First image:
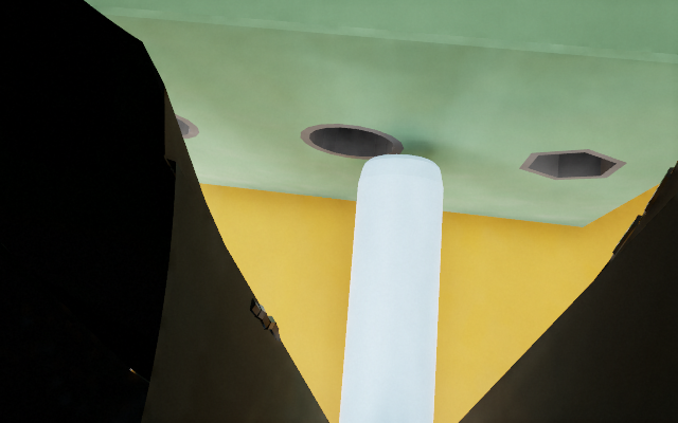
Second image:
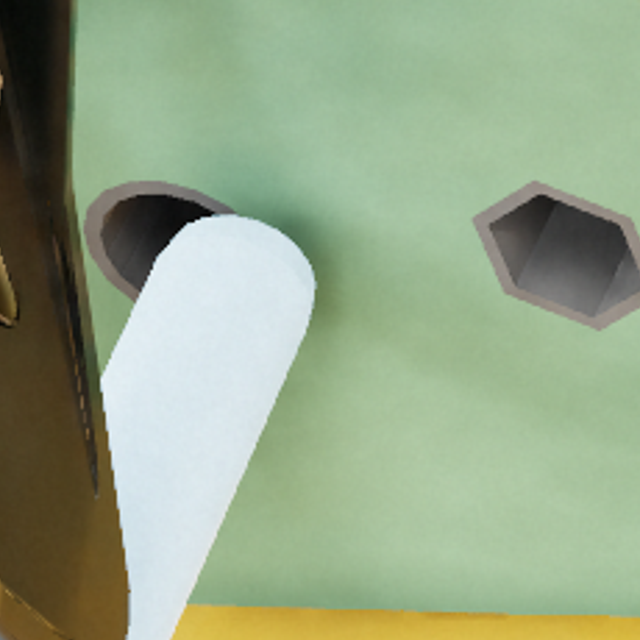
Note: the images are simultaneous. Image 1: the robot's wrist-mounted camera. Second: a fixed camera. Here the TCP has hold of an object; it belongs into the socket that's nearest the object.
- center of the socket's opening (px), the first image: (351, 143)
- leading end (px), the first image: (401, 164)
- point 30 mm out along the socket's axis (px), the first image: (326, 323)
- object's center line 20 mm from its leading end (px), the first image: (394, 289)
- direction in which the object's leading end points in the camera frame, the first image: [0.08, -0.97, 0.21]
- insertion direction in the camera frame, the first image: [0.14, -0.97, 0.21]
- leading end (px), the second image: (246, 261)
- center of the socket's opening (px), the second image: (181, 255)
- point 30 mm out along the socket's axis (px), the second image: (43, 513)
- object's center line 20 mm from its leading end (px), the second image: (167, 435)
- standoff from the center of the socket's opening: 4 mm
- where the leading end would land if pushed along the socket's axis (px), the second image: (262, 230)
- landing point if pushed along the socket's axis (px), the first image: (404, 142)
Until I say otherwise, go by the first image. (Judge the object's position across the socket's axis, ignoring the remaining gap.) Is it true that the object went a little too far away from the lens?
No
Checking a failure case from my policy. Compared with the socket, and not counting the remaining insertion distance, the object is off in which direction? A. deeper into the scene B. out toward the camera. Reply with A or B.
B
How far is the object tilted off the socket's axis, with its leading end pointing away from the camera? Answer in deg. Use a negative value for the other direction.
0
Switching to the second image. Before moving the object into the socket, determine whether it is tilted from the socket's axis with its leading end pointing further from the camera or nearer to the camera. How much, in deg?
2° further
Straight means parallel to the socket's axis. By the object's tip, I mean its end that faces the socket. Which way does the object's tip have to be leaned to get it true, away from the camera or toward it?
Toward
